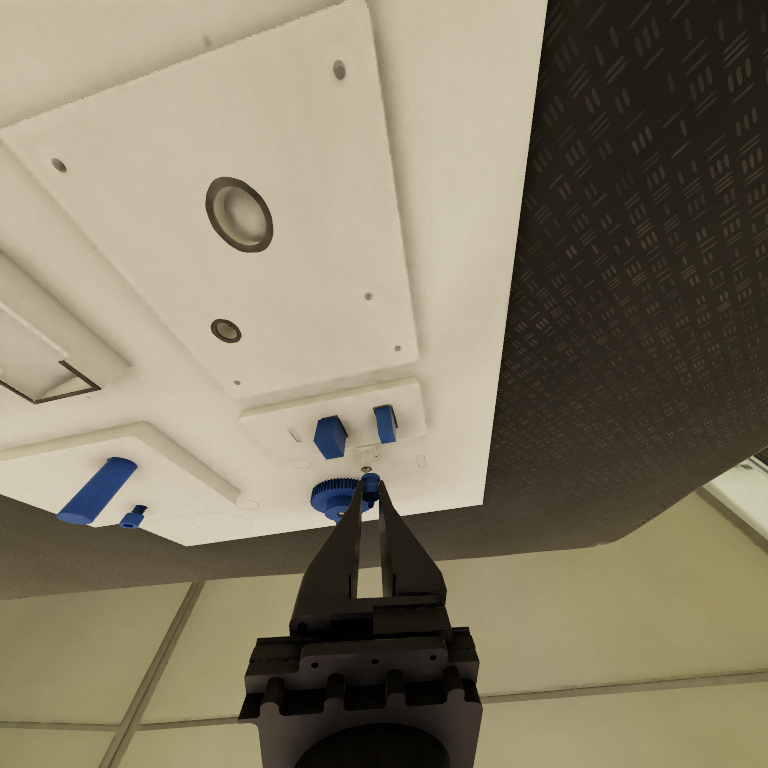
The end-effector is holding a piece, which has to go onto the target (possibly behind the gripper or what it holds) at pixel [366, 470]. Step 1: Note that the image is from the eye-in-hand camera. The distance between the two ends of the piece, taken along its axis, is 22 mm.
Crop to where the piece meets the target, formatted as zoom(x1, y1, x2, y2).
zoom(320, 420, 420, 520)
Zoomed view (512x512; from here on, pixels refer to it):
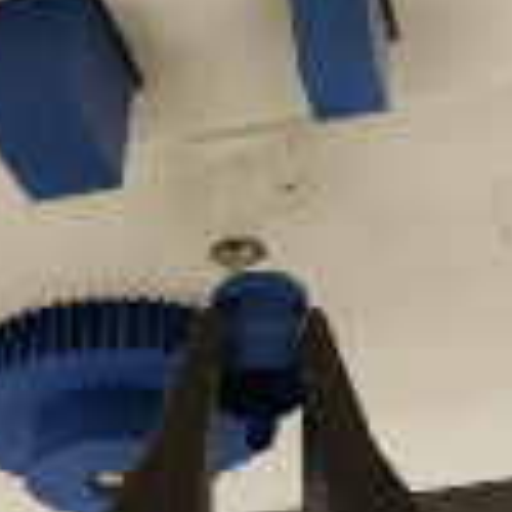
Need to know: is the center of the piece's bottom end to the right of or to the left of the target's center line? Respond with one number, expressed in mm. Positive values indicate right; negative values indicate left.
+3.2
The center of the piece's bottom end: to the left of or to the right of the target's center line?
Right
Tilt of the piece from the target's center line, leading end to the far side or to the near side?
Far side
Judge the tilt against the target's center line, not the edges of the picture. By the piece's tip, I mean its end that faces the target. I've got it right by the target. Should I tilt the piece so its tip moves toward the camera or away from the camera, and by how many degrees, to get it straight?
Tip toward the camera, 7°
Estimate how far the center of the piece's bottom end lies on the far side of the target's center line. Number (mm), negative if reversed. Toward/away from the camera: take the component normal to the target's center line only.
+2.4
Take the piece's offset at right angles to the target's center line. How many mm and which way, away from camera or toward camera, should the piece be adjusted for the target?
2.4 mm toward the camera.
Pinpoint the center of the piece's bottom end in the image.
(259, 298)
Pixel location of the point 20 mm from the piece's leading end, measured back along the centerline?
(258, 430)
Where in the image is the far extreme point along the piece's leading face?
(259, 329)
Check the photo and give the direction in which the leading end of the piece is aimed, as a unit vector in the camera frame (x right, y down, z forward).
[-0.04, -0.54, 0.84]
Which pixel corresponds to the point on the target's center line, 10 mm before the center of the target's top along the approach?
(237, 321)
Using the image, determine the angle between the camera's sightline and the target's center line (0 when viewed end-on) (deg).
60°
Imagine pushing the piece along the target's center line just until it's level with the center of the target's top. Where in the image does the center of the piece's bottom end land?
(259, 264)
